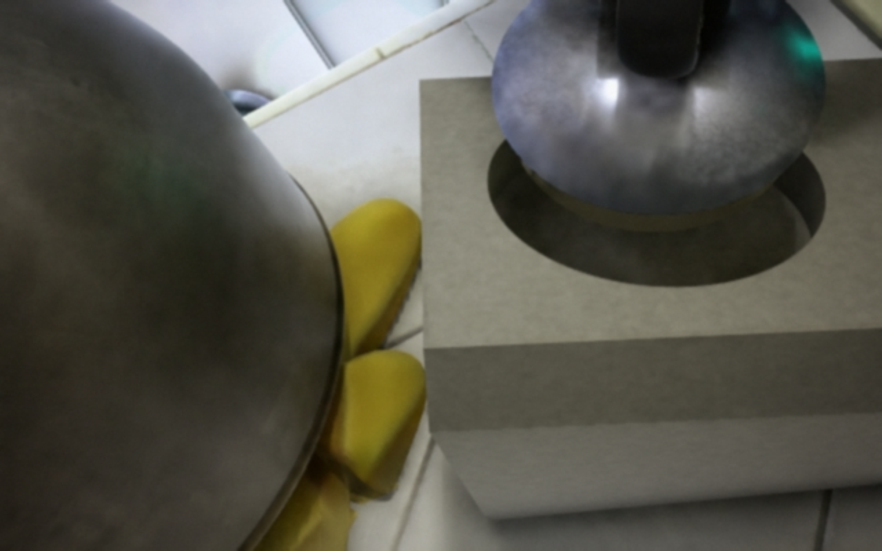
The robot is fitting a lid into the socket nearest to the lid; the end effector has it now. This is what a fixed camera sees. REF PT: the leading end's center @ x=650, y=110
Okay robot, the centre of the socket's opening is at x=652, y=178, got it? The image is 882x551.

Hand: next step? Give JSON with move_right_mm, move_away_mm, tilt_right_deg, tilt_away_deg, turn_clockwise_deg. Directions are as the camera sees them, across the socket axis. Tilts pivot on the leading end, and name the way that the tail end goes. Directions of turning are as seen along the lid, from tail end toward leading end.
{"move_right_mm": 2.3, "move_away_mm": -9.1, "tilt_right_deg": 0, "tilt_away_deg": 22, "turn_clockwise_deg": 0}
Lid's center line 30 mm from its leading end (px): x=659, y=22
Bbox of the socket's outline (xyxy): [487, 95, 825, 286]
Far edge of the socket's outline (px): x=661, y=95
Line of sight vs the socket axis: 56°
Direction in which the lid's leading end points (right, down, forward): [0.12, 0.47, 0.87]
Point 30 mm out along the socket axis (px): x=665, y=66
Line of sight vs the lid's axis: 38°
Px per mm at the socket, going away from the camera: 2.4
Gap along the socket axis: 13 mm
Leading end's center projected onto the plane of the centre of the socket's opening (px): x=645, y=157
